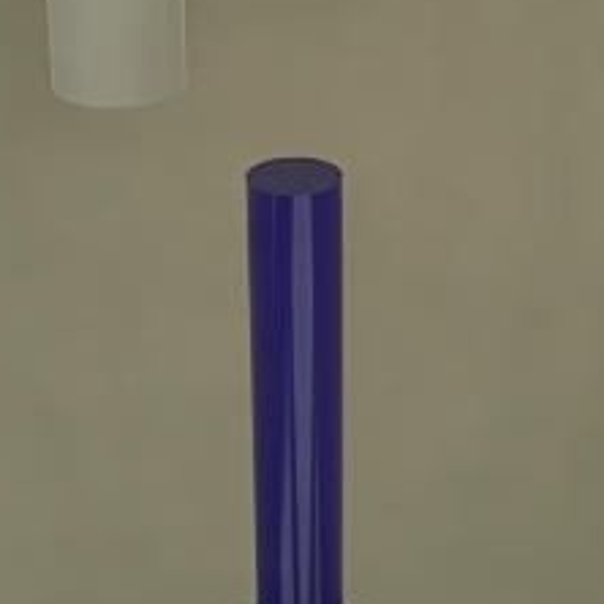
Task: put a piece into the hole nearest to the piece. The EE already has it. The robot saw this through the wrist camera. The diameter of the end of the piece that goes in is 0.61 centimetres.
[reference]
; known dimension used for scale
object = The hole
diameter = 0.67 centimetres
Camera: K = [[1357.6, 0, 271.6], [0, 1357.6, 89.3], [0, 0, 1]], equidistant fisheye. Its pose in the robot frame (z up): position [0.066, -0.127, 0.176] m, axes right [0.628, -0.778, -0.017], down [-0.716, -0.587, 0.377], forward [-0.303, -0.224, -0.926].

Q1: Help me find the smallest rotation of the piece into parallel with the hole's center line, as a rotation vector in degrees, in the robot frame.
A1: [0, 0, -1]
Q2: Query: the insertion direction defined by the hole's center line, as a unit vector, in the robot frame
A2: [0.77, 0.63, -0.03]
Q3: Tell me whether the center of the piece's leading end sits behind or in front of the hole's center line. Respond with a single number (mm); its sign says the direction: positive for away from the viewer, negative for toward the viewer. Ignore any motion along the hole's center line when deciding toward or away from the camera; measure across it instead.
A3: -1.7
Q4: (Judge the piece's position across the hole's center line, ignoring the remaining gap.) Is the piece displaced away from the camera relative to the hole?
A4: No
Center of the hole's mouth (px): (119, 83)
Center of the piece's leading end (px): (294, 175)
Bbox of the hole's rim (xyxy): [63, 65, 175, 103]
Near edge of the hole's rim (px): (116, 103)
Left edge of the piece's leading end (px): (245, 177)
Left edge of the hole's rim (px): (63, 84)
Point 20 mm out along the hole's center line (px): (134, 365)
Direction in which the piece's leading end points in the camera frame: [-0.02, -0.94, -0.34]
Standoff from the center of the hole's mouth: 5.7 mm
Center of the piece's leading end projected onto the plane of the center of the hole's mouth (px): (294, 89)
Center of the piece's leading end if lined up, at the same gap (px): (123, 168)
